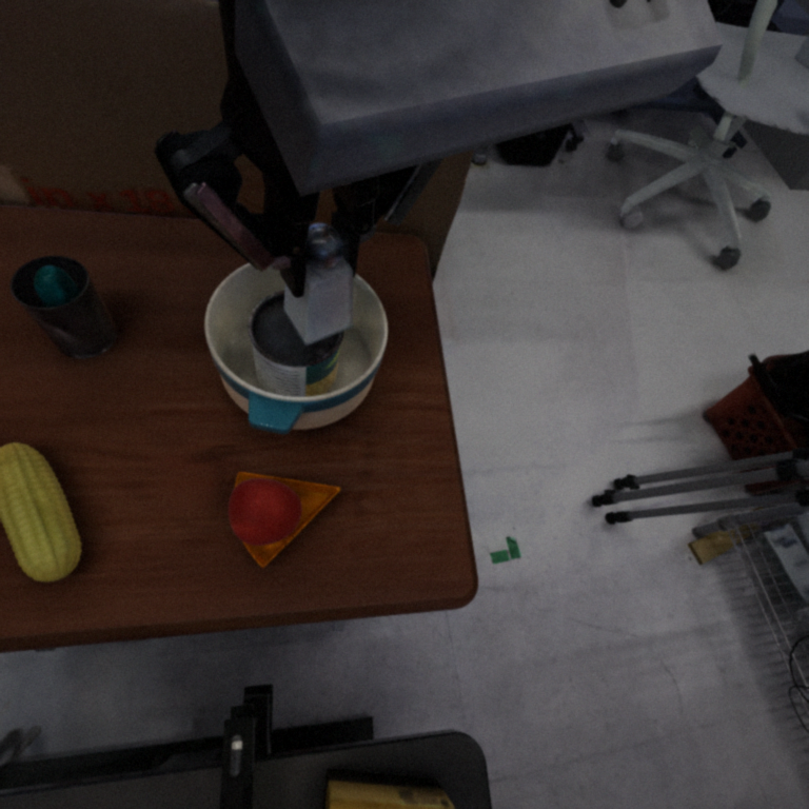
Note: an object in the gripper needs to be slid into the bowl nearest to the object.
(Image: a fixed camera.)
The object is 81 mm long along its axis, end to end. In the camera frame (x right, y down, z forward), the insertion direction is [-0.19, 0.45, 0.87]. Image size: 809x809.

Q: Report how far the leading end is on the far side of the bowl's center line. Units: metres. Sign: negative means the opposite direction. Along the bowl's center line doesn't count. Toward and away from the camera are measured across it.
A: -0.003

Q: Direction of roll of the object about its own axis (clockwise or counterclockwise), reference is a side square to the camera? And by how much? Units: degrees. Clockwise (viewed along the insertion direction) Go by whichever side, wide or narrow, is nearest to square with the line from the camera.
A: counterclockwise, 29 degrees

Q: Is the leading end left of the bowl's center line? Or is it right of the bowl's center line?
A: right

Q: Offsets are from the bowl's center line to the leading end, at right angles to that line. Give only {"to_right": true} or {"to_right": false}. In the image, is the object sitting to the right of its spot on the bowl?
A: {"to_right": true}

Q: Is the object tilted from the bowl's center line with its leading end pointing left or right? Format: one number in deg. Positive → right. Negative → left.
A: 1

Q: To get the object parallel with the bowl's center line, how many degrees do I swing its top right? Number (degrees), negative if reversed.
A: 1

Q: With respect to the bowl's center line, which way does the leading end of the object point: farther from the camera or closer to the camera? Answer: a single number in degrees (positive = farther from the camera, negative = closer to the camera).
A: 0

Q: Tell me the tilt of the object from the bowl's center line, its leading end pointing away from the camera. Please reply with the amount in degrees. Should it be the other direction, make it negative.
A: 0

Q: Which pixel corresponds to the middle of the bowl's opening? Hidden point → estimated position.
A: [299, 320]

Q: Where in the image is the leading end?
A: [318, 319]

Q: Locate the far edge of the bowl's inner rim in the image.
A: [301, 256]

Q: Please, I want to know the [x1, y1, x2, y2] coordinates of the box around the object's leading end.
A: [283, 293, 353, 347]

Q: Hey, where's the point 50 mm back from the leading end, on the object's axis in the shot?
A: [320, 268]

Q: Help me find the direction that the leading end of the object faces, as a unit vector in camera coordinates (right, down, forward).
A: [-0.17, 0.45, 0.87]

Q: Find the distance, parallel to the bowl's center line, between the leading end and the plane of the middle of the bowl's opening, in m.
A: 0.007 m

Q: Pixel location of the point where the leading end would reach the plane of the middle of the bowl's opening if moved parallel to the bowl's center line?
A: [318, 325]

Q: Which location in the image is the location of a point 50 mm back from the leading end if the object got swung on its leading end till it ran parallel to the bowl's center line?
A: [321, 268]
